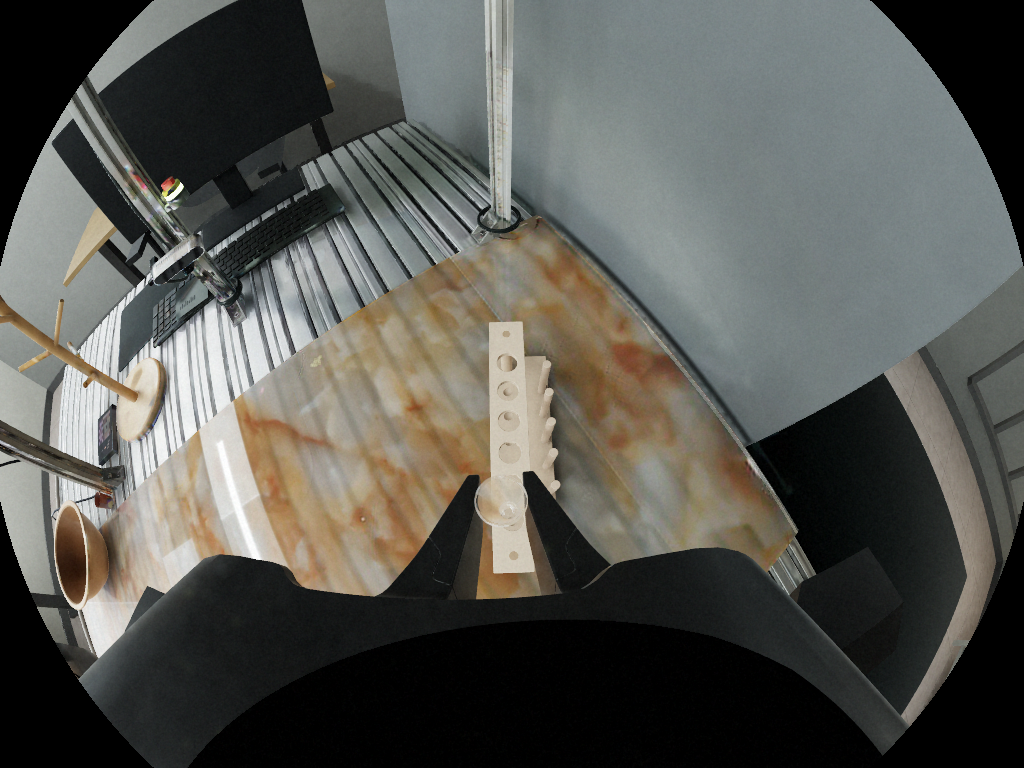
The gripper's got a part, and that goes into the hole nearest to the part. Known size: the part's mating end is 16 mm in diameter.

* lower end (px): (508, 510)
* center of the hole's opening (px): (512, 519)
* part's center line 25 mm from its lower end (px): (508, 509)
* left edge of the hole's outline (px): (500, 519)
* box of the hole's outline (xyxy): [500, 507, 524, 530]
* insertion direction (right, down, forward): [-0.01, 0.39, 0.92]
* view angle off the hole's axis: 1.7°
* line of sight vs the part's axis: 1.2°
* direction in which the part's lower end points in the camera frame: [0.00, 0.36, 0.93]
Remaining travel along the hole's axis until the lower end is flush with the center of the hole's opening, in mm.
Hard to tell when looking along the axis: roughly 5 to 36 mm. A look from the side would settle it.
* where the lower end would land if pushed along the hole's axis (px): (508, 511)
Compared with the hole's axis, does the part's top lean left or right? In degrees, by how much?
0.6° left
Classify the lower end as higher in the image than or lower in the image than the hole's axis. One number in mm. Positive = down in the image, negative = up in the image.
-6.4
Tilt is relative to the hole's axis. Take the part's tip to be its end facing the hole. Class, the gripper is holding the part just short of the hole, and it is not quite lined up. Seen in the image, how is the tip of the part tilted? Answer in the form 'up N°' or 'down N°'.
up 2.0°
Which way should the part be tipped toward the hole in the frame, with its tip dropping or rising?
dropping
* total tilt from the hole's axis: 2.1°
